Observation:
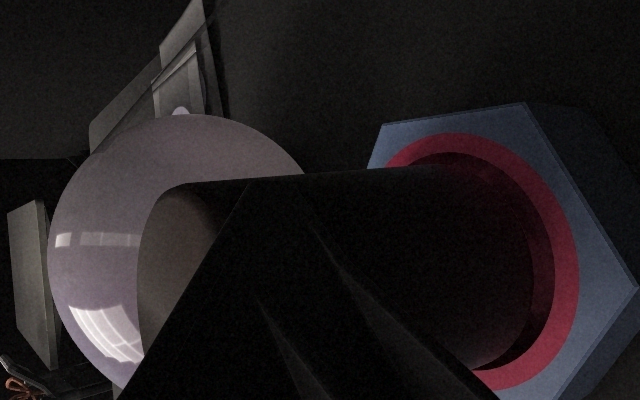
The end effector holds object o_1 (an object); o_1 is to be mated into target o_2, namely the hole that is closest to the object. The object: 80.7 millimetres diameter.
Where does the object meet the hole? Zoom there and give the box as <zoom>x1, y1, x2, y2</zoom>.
<zoom>260, 30, 630, 400</zoom>
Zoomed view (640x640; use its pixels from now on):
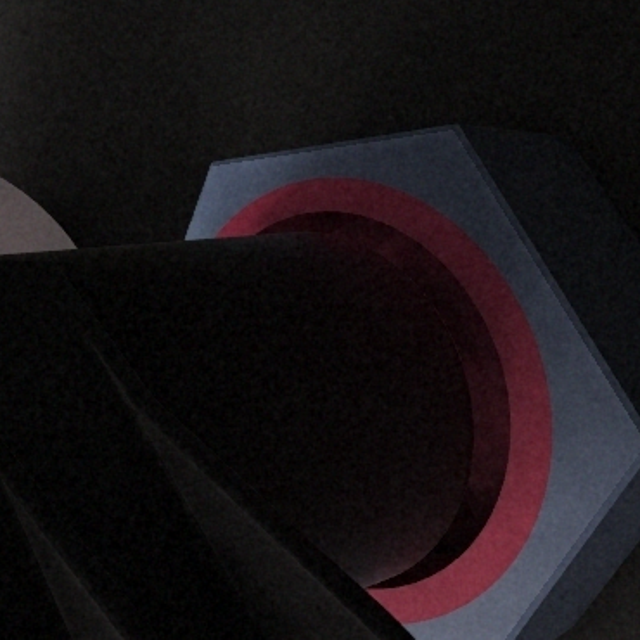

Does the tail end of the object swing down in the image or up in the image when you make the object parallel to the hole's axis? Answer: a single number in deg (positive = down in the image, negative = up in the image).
1

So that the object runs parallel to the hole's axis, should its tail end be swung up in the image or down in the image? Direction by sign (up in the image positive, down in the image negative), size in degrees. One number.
-1

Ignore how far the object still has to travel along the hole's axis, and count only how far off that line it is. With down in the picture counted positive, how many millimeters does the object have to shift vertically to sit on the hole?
-1 mm

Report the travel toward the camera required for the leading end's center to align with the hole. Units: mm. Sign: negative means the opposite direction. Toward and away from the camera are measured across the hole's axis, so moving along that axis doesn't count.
4

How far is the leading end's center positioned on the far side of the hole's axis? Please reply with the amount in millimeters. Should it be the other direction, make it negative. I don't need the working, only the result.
4
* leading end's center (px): [306, 405]
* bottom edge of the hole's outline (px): [376, 589]
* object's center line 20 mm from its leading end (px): [249, 418]
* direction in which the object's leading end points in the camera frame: [0.78, -0.05, 0.62]
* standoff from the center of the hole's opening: 2 mm
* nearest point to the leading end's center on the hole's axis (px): [318, 399]
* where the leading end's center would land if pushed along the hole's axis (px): [311, 404]
